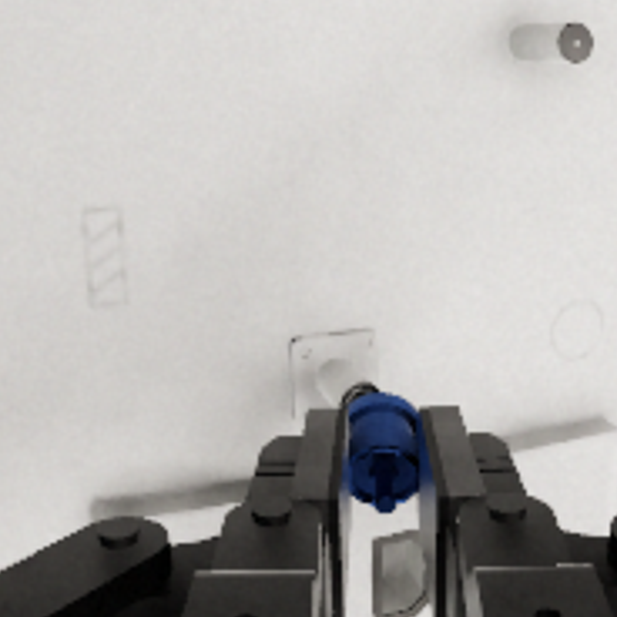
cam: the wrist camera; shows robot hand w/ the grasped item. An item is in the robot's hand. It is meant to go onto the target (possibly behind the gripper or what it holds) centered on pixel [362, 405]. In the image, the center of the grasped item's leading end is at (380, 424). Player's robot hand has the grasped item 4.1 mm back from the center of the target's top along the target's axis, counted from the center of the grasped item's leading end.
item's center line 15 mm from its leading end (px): (382, 477)
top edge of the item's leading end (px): (381, 390)
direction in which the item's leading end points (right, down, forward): [-0.01, -0.48, 0.88]
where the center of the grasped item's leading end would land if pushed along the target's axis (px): (373, 416)
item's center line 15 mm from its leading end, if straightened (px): (413, 457)

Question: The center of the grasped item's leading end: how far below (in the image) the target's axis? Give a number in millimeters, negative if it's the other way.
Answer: 2.3

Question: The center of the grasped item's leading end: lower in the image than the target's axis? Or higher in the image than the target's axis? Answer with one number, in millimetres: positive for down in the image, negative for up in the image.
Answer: 2.3

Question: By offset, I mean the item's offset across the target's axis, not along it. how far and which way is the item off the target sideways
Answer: 2.0 mm right

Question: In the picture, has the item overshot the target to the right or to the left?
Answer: It has overshot to the right.

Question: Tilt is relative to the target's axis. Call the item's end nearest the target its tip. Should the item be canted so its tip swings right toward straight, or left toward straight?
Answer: Left

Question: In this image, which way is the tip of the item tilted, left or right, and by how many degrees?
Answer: Right, 19 degrees

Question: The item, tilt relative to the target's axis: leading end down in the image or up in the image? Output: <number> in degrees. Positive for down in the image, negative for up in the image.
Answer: -13

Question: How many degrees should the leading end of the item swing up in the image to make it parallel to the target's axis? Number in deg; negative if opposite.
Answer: -13
